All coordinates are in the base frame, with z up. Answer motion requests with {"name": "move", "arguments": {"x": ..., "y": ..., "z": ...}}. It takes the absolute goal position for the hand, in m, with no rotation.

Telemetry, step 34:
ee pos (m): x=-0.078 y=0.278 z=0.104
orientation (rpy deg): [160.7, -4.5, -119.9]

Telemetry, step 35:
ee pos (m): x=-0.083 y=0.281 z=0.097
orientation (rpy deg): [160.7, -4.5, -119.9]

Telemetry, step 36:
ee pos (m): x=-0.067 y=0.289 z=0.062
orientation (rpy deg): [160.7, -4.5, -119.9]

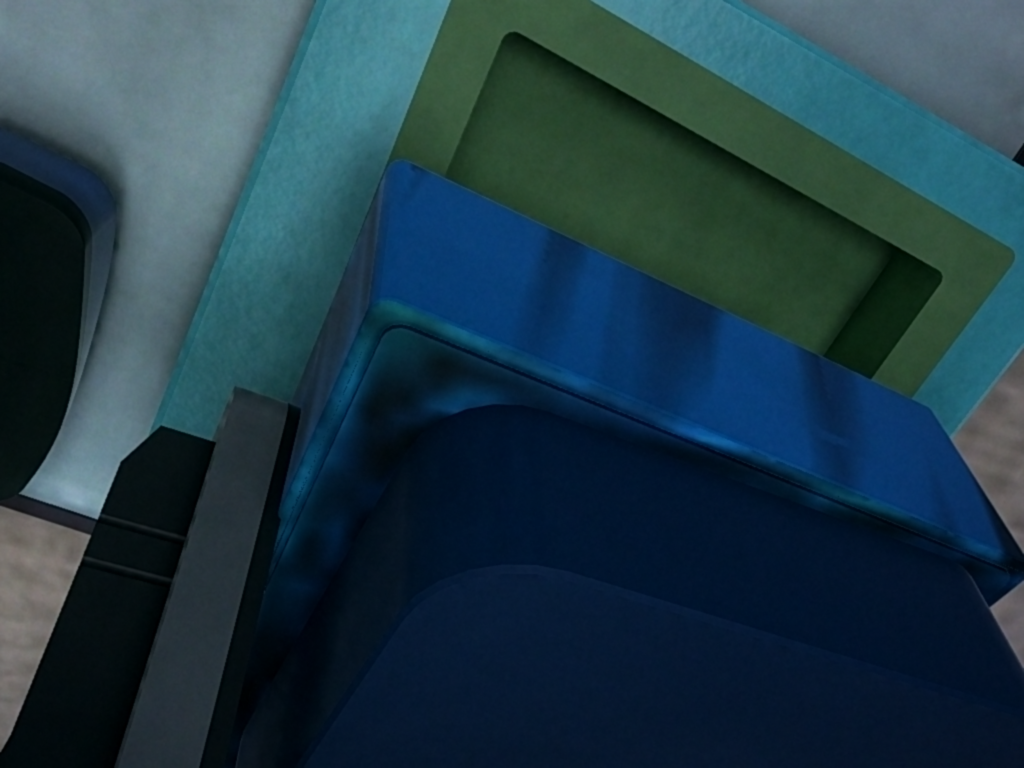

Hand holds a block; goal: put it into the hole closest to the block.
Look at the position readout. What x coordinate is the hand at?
-0.067 m
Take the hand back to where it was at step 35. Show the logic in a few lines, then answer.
Now at x=-0.067 y=0.289 z=0.062
Move by x=-0.016 y=-0.008 z=0.035
x: -0.067 - 0.016 = -0.083
y: 0.289 - 0.008 = 0.281
z: 0.062 + 0.035 = 0.097
Answer: {"name": "move", "arguments": {"x": -0.083, "y": 0.281, "z": 0.097}}
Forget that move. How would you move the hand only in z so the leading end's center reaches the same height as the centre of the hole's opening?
{"name": "move", "arguments": {"x": -0.067, "y": 0.289, "z": 0.034}}
